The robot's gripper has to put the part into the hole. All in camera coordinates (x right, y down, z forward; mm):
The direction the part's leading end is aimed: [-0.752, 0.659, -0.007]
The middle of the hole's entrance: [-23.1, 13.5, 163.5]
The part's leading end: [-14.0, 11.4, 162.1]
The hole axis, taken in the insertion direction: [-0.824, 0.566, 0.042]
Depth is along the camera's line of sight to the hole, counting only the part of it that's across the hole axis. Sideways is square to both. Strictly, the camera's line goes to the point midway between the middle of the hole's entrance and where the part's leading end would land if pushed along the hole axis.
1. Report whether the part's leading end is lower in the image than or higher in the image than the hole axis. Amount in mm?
3.5 mm lower

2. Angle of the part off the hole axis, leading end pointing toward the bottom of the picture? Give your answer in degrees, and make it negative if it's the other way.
7

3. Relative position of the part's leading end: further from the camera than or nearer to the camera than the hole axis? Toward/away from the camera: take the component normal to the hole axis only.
Nearer

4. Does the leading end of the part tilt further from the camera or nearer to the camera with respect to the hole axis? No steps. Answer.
Nearer
